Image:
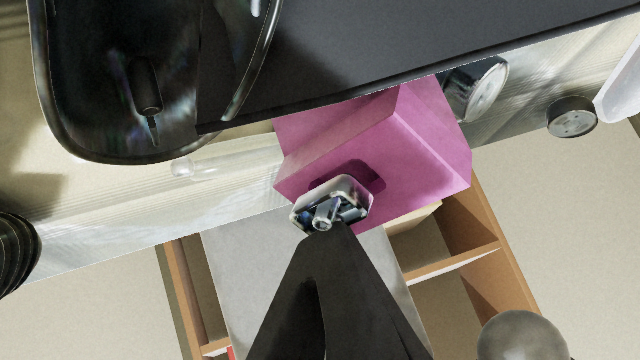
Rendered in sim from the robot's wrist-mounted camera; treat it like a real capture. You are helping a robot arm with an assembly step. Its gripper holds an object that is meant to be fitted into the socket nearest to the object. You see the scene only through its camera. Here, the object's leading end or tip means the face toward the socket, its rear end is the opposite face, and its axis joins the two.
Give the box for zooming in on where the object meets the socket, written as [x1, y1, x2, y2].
[220, 80, 410, 270]
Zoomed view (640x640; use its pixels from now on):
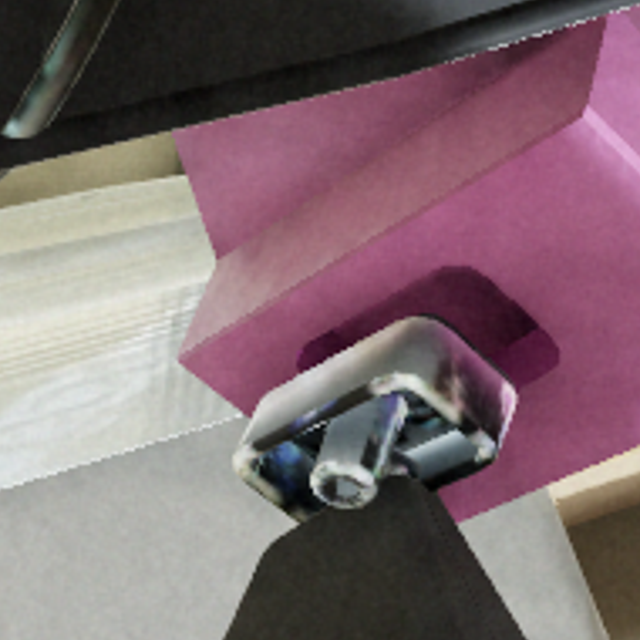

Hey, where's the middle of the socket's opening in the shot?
[426, 359]

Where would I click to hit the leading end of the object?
[384, 392]

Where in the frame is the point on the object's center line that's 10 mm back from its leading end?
[355, 502]

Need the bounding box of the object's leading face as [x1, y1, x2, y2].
[262, 309, 518, 465]

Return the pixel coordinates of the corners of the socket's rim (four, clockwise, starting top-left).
[279, 358], [462, 254], [581, 361], [394, 451]

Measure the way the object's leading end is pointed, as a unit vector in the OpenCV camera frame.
[0.22, -0.73, 0.65]

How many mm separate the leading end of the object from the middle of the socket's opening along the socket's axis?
6.3 mm

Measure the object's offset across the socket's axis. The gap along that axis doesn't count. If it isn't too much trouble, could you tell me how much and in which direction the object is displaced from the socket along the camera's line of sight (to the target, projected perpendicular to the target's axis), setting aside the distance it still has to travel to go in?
2.5 mm toward the camera

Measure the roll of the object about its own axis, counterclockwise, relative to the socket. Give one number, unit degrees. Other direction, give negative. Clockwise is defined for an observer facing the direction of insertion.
-1

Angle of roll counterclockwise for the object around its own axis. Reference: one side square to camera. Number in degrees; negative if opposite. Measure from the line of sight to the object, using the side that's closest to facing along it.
-35
